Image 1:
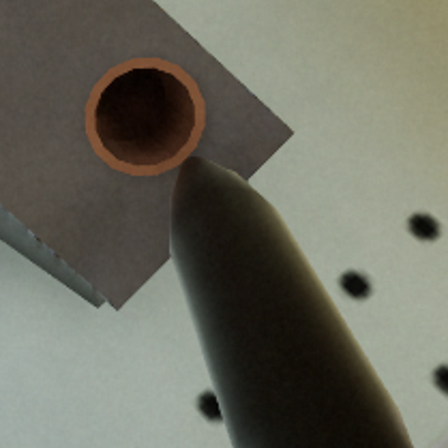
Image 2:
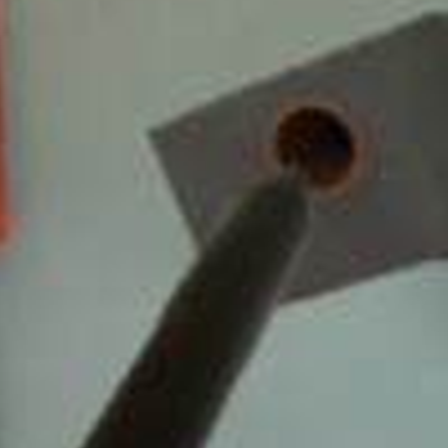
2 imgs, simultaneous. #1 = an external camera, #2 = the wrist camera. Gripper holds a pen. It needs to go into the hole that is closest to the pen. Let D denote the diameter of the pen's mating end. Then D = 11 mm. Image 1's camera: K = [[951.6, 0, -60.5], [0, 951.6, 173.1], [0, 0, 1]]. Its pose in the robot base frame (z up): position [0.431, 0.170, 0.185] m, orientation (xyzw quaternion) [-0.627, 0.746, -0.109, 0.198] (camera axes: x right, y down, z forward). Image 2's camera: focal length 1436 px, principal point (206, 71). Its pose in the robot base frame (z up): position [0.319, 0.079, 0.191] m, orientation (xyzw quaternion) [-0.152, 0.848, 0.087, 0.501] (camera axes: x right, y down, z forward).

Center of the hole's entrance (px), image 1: (144, 117)
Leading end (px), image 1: (193, 168)
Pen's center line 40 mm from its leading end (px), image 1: (288, 370)
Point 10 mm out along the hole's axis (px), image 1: (158, 128)
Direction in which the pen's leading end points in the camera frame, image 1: [0.06, -0.39, 0.92]
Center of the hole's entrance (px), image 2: (314, 148)
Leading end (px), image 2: (296, 174)
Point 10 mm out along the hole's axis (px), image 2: (288, 165)
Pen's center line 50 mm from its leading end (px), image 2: (200, 343)
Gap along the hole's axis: 17.7 mm
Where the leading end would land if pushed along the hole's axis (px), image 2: (341, 144)
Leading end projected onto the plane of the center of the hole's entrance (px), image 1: (165, 144)
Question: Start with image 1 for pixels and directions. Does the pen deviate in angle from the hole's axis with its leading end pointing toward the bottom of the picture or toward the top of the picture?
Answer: Up
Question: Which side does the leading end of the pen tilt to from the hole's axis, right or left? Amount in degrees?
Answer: Right, 1 degree
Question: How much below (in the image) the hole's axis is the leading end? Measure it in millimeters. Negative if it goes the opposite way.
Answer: 3.6
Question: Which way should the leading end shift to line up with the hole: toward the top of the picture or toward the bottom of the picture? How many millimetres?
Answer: Up, 3.6 mm
